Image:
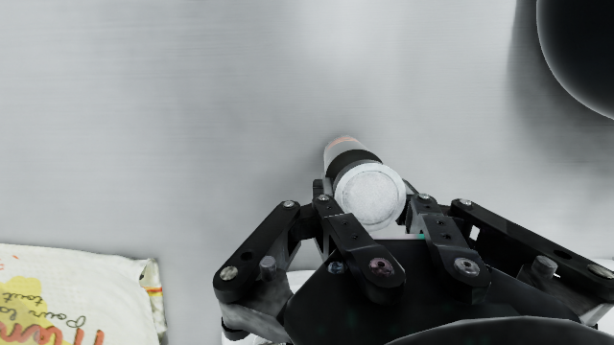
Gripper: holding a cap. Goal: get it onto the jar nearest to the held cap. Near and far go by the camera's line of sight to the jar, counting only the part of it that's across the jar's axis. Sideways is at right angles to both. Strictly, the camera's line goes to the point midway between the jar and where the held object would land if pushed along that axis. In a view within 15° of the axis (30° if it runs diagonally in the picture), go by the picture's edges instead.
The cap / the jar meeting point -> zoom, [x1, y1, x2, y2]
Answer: [320, 120, 440, 240]
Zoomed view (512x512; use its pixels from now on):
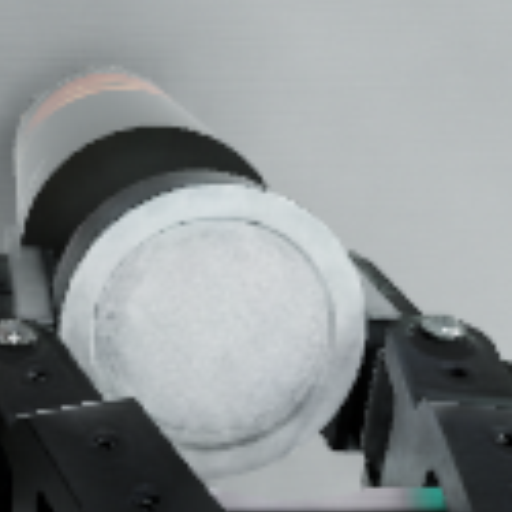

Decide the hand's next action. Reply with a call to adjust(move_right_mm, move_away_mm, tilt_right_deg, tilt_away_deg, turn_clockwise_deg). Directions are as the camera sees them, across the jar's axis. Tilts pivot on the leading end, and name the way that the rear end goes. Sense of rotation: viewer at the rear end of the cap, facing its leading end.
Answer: adjust(-1.4, -6.1, -5, 1, 0)

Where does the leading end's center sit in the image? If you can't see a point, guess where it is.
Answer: x=189, y=309

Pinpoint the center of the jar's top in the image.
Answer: x=151, y=255

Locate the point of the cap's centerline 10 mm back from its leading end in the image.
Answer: x=207, y=330

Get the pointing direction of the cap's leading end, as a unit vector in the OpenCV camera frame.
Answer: [0.00, -0.20, 0.98]

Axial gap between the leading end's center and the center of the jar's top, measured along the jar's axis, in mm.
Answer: 11.3 mm

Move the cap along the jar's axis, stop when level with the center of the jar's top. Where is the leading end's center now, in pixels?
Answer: x=176, y=284

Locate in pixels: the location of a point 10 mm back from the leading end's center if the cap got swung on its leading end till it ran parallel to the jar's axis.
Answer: x=203, y=334
